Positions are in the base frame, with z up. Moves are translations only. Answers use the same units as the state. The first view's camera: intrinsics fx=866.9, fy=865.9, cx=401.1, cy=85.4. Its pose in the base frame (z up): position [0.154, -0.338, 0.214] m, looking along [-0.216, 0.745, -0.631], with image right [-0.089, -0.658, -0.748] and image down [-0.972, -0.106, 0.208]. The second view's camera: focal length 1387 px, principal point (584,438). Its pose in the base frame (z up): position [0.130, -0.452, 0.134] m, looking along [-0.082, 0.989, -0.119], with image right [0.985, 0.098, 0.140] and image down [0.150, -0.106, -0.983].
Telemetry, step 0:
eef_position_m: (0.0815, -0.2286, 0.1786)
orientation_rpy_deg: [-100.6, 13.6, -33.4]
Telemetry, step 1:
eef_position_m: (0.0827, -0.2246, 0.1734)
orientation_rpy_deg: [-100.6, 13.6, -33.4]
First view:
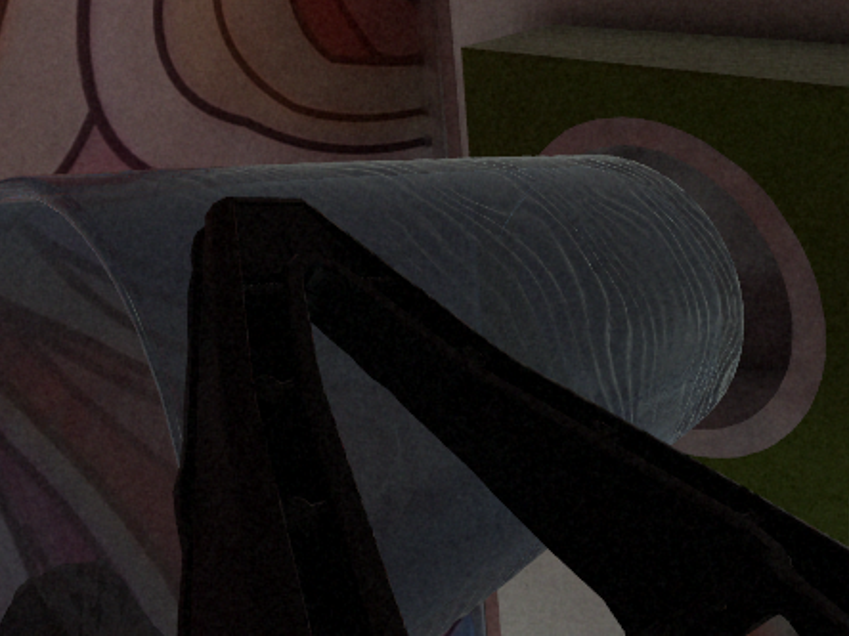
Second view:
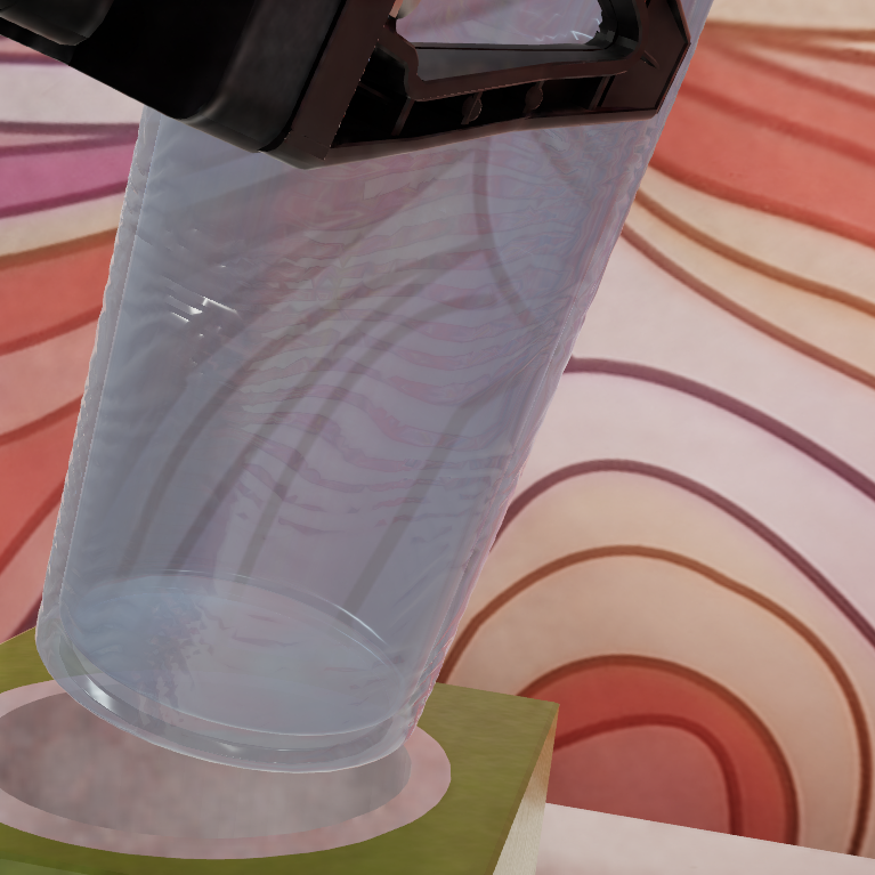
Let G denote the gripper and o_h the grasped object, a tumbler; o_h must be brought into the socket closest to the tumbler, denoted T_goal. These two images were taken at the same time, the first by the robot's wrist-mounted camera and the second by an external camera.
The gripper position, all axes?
(0.0827, -0.2246, 0.1734)
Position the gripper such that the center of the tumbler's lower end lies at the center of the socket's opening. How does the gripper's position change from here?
(-0.0033, -0.0014, -0.0140)
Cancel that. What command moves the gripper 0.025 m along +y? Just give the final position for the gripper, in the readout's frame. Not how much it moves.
(0.0827, -0.1996, 0.1734)
